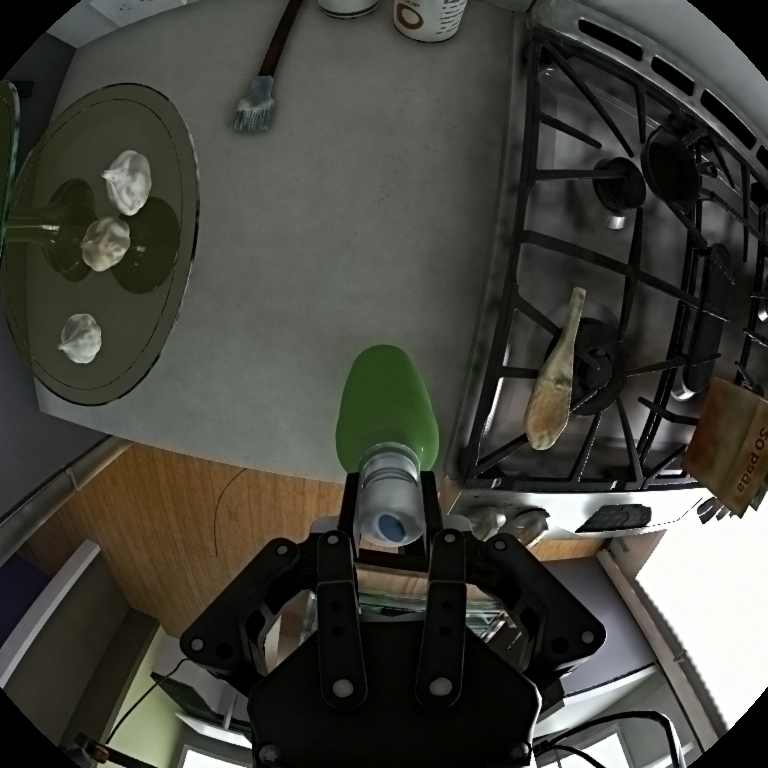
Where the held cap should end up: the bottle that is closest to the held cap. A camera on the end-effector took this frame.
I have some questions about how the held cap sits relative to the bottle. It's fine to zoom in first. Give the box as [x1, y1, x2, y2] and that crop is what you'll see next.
[340, 460, 440, 560]
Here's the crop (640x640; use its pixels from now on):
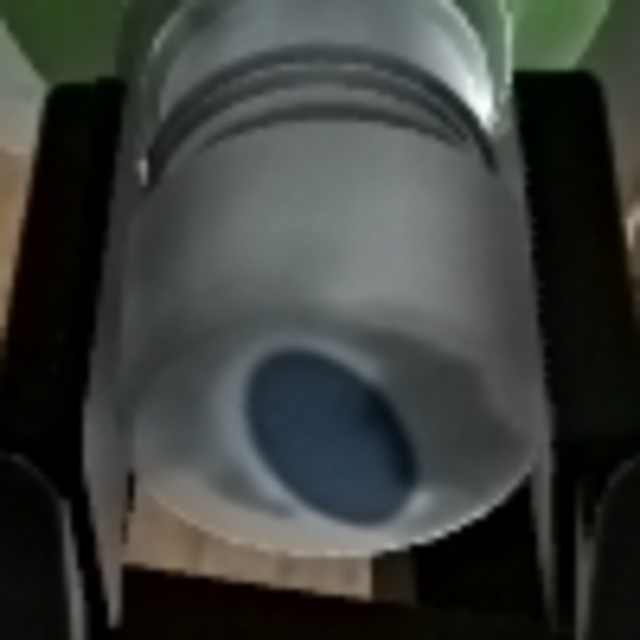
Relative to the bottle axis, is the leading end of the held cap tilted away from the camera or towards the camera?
towards
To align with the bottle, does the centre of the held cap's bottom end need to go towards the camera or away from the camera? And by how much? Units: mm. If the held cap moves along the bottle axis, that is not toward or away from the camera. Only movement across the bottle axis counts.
0.7 mm away
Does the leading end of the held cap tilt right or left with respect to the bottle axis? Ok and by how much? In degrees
1° right
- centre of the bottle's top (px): (324, 241)
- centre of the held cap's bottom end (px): (329, 264)
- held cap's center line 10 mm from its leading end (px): (330, 365)
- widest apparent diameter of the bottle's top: 344 px
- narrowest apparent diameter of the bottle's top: 264 px
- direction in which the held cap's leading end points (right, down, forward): [0.01, -0.45, 0.89]
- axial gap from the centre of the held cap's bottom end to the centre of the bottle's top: 3.8 mm
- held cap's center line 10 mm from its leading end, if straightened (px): (333, 351)
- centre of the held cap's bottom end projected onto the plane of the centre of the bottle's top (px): (328, 233)
